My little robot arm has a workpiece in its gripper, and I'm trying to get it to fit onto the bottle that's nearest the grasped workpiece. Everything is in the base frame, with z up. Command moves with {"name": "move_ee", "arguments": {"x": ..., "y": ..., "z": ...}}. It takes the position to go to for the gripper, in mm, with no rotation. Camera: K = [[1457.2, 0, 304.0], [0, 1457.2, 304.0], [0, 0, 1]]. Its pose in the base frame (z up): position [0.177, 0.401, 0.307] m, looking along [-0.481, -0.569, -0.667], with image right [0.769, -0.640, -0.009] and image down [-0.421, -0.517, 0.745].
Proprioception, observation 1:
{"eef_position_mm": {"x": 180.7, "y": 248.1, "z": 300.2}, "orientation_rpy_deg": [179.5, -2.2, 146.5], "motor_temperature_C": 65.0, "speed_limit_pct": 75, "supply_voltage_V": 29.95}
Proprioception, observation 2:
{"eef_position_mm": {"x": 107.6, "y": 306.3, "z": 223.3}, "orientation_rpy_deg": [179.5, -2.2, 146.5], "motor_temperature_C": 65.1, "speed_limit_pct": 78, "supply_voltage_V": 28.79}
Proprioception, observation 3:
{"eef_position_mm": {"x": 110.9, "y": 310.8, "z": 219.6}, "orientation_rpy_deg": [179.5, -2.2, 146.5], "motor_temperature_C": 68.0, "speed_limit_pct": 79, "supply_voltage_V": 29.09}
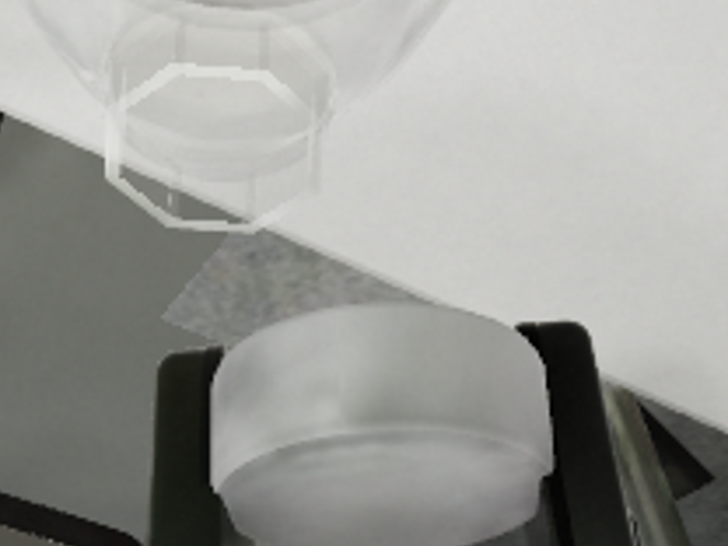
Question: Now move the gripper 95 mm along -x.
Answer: {"name": "move_ee", "arguments": {"x": 15.9, "y": 310.8, "z": 219.6}}
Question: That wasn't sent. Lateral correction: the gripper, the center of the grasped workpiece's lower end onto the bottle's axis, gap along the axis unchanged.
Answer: {"name": "move_ee", "arguments": {"x": 99.2, "y": 321.3, "z": 219.6}}
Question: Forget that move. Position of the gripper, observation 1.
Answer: {"x": 180.7, "y": 248.1, "z": 300.2}
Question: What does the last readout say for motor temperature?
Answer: 68.0 C
